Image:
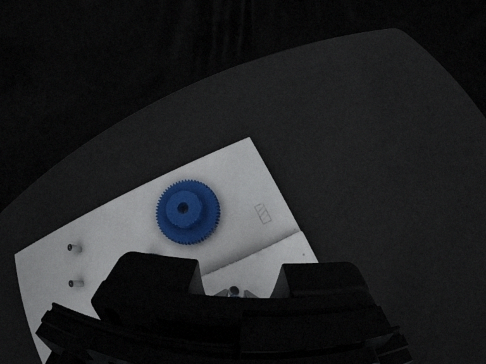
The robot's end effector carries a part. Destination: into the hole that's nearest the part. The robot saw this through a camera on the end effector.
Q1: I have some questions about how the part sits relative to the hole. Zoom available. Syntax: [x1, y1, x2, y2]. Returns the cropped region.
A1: [170, 230, 270, 330]
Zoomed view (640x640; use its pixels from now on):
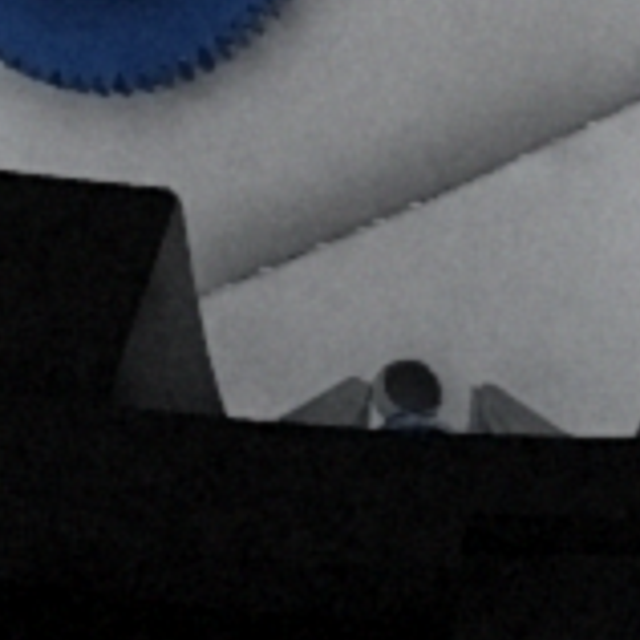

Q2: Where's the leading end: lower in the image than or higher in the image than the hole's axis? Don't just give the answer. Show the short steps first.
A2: Leading end at [409, 440], hole at [406, 393]
Gap along the axis ≈ 9.5 mm
Pushed straight in, it lands at [416, 429]
Its miss has a component of 36.1 px down in the image
Scale that way ≈ 7.3 px/mm
Offset = 36.1 / 7.3 = 4.9 mm
Answer: lower

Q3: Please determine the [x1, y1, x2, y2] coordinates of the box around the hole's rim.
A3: [372, 360, 440, 426]

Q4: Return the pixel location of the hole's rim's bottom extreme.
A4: [406, 426]

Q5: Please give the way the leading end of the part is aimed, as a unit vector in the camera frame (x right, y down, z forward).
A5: [-0.06, 0.36, 0.93]
